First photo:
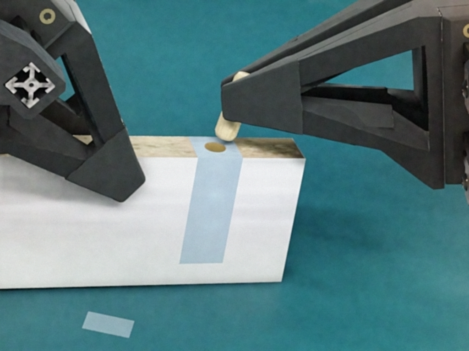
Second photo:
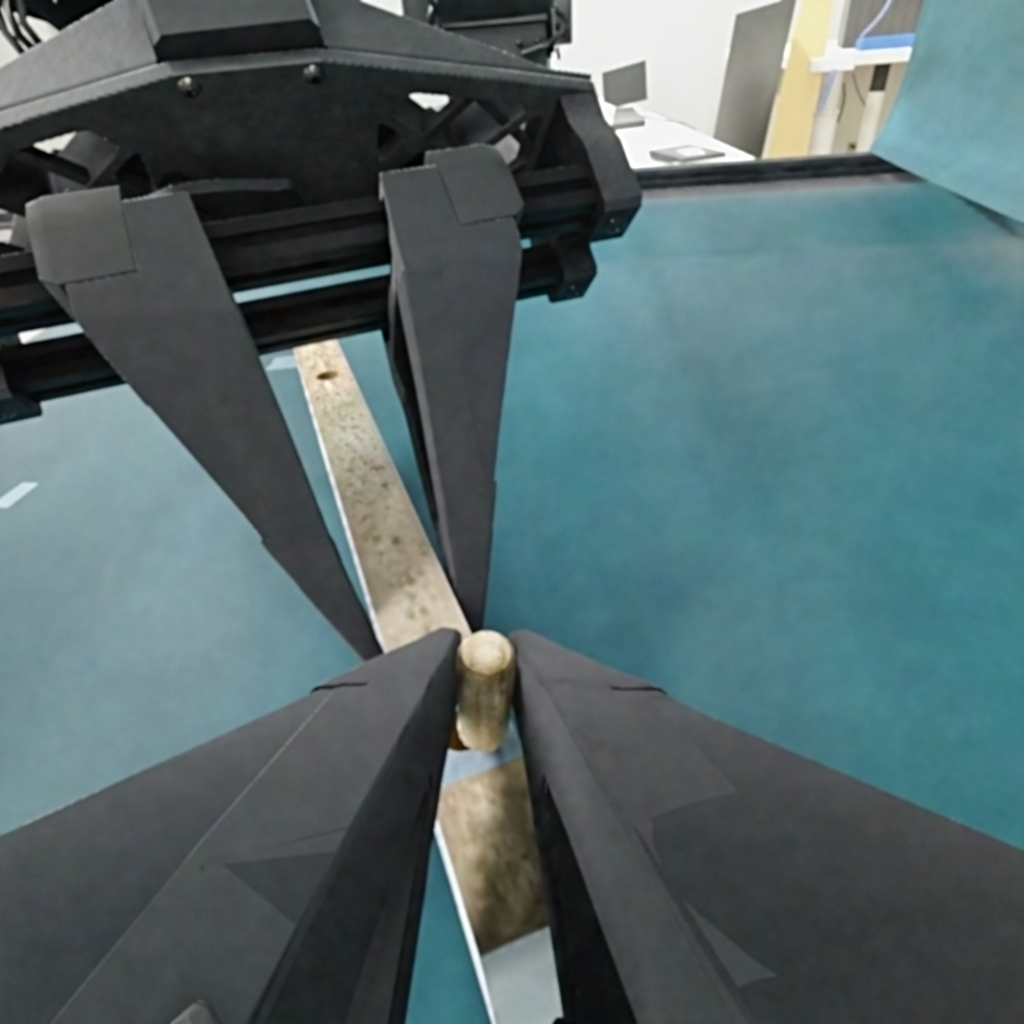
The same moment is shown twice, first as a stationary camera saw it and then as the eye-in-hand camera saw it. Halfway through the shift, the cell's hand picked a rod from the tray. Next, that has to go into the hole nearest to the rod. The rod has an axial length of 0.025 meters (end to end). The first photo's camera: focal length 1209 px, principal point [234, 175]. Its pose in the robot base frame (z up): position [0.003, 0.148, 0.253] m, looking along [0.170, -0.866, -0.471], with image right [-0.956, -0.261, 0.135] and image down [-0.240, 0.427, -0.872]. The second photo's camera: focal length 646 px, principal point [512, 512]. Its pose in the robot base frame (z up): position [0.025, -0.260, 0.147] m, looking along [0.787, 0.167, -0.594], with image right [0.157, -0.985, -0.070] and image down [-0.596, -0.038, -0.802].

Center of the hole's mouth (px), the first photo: [215, 147]
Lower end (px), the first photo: [224, 136]
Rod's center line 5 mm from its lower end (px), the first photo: [228, 124]
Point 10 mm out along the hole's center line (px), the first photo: [218, 122]
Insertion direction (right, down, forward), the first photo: [-0.13, 0.87, 0.47]
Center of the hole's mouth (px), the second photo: [462, 730]
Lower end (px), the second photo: [483, 731]
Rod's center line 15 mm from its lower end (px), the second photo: [485, 687]
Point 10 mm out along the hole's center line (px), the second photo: [454, 692]
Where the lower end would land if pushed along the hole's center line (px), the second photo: [485, 742]
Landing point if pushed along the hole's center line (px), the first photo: [223, 143]
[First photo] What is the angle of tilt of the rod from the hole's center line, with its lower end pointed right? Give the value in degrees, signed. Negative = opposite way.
-11
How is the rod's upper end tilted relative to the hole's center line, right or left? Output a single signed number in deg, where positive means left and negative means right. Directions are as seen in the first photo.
-11
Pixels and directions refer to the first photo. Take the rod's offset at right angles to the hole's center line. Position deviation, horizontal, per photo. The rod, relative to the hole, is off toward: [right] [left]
Right
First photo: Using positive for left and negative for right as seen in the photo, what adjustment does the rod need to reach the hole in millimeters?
+2.7 mm
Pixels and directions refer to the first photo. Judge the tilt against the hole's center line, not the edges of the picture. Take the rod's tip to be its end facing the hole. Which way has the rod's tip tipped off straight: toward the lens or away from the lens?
Toward the lens, by 6°.
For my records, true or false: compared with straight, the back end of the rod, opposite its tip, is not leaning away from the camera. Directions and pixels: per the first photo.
False
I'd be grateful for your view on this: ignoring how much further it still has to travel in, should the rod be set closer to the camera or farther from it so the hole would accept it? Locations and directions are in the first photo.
closer
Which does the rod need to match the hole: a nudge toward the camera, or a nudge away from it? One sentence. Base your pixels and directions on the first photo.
It needs a nudge toward the camera.
